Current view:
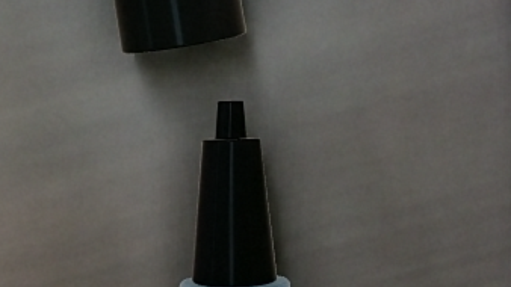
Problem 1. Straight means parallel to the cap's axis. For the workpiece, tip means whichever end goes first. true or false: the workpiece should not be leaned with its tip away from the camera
true

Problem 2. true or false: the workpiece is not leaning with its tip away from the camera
false

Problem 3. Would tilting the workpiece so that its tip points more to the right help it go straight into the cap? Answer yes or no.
no

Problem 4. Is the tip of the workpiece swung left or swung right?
It's swung right.

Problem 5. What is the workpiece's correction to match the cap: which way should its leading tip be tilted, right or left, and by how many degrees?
Left, 8 degrees

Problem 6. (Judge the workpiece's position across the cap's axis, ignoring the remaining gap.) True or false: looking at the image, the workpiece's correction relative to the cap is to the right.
False
